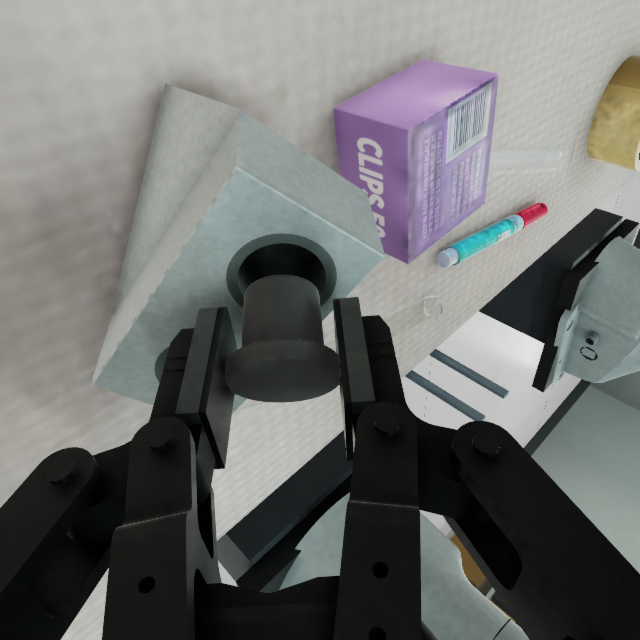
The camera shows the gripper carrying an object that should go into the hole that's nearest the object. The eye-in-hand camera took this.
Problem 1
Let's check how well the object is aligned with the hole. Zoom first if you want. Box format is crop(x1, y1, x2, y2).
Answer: crop(170, 130, 420, 380)
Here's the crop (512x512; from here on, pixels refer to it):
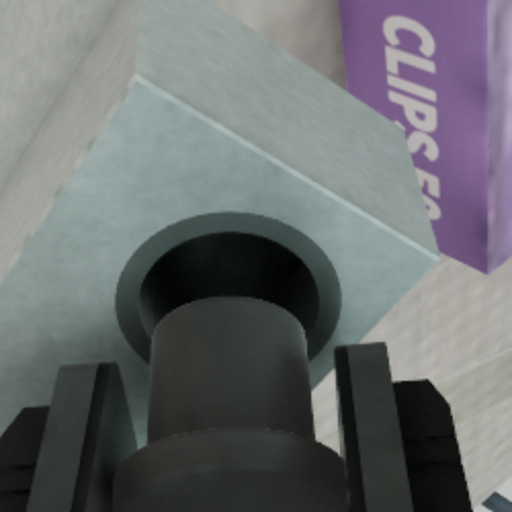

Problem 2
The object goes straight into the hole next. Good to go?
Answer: No. Tilt the object's back end 18.1 degrees toward the viewer, pivoting on its leading end. Then push it straight in.

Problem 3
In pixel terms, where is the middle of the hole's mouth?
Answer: [229, 307]

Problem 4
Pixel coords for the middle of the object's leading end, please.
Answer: [228, 334]

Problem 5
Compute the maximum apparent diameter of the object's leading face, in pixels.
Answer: 153

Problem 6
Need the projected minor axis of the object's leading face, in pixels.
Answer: 81

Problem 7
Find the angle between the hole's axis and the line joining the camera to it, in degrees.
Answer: 38.6

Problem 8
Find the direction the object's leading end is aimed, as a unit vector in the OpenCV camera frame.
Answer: [-0.06, -0.87, 0.48]

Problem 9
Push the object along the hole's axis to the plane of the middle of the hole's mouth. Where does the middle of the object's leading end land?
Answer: [227, 306]

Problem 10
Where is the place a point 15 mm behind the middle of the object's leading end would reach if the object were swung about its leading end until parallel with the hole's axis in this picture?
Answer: [231, 409]

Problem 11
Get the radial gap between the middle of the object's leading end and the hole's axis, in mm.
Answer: 0.3
